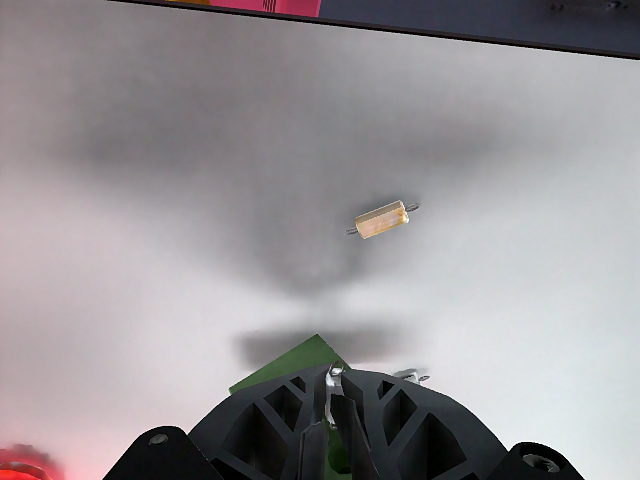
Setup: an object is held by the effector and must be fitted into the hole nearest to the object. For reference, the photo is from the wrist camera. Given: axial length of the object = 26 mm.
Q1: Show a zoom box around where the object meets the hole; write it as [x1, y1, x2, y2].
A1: [260, 290, 450, 480]
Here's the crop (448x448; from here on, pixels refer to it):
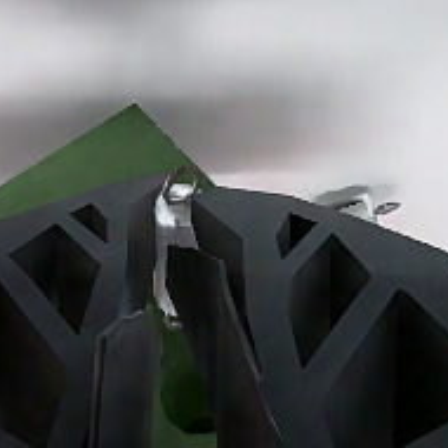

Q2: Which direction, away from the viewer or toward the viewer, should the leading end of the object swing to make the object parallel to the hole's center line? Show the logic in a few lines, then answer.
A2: If it were straight, the object would be seen about 30° from end-on
It's seen about 42° from end-on
Its back end leans 42 - 30 = 12° away from the viewer, so its leading end points toward the viewer
Final answer: away

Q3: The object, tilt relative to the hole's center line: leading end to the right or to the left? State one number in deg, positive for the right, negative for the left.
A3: -8

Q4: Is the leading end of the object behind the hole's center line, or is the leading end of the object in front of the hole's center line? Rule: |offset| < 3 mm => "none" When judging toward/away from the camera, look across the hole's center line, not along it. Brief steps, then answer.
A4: Leading end at (182, 328), hole at (197, 394)
Gap along the axis ≈ 2.3 mm
Pushed straight in, it lands at (184, 337)
Its miss has a component of 58.7 px away from the viewer
Scale that way ≈ 7.66 px/mm
Offset = 58.7 / 7.66 = 7.7 mm
Final answer: behind
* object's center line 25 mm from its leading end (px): (182, 175)
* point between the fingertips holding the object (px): (182, 242)
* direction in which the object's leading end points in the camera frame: [0.02, 0.93, 0.36]
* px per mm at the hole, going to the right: 7.8
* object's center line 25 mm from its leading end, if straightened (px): (161, 210)
